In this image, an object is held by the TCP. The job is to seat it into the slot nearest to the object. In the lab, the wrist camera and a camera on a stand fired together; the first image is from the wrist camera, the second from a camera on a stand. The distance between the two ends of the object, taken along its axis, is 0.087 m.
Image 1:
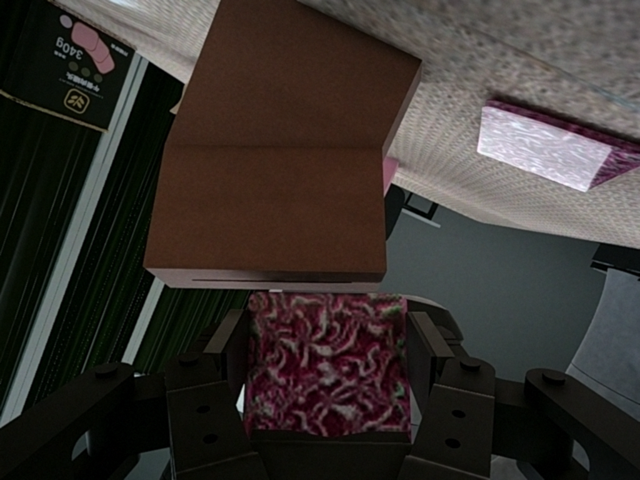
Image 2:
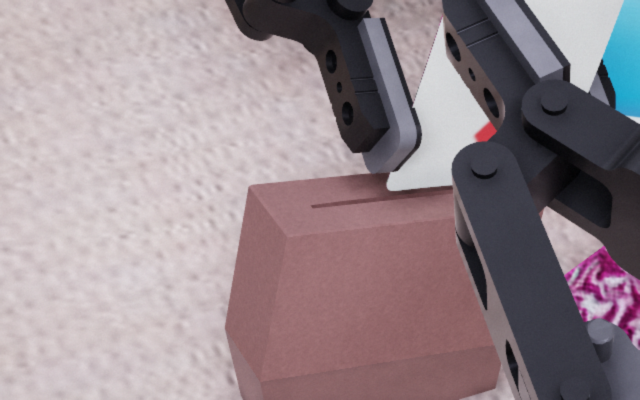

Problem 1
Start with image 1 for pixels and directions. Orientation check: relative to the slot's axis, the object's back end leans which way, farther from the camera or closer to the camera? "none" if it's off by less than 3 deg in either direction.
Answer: farther
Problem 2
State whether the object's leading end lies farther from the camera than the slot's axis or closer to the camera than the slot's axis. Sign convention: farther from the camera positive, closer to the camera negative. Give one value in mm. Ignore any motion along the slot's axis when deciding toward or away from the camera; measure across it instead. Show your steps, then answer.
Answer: Image 1: leading end at [327, 292], slot at [271, 281]
Image 2: leading end at [471, 182], slot at [404, 196]
Let g be the gap along the axis, d the offset away from image 1's camera, and s the offset to the right in image 1
s ≈ 20.5 mm
In image 1 it looks 3.0 mm out along the axis: 0.96 g + 0.26 d - 0.02 s = 3.0
In image 2 it looks 8.0 mm out along the axis: 0.87 g - 0.42 d + 0.26 s = 8.0
Solving: g = 3.4 mm, d = 0.6 mm
=> 0.6
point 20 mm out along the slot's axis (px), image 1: [268, 337]
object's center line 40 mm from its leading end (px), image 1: [326, 410]
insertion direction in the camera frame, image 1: [0.02, -0.93, 0.36]
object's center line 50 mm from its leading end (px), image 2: [524, 35]
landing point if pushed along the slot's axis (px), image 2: [469, 193]
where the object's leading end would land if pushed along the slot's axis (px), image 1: [327, 283]
